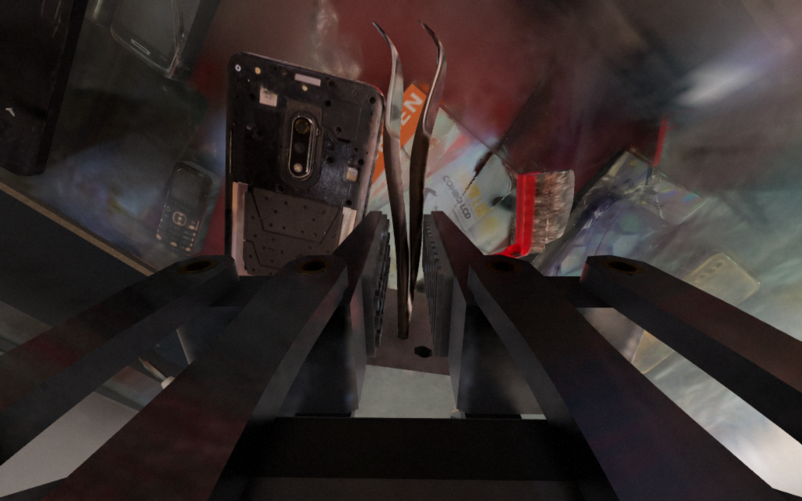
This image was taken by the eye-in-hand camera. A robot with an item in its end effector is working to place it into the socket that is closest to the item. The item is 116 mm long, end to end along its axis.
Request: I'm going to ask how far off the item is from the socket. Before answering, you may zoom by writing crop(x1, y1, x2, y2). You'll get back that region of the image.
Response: crop(360, 240, 490, 370)
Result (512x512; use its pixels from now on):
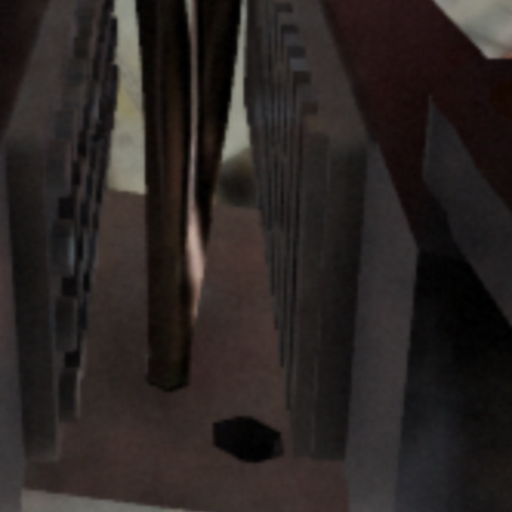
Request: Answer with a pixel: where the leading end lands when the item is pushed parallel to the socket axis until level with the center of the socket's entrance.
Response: [165, 388]
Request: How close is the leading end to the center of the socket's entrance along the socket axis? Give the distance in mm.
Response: 1.5 mm
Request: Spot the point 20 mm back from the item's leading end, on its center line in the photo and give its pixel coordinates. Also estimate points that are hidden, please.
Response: [173, 221]
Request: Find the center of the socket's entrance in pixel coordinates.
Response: [247, 439]
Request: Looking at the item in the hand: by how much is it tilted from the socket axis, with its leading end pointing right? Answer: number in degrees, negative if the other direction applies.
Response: 6.9
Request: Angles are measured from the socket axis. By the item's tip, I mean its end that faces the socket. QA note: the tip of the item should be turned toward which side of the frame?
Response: Left
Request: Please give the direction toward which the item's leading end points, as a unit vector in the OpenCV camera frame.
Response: [-0.03, 0.94, 0.33]
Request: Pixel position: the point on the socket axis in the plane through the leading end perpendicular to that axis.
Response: [249, 428]
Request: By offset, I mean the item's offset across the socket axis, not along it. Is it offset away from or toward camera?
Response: Away
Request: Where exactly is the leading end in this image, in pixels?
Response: [167, 378]
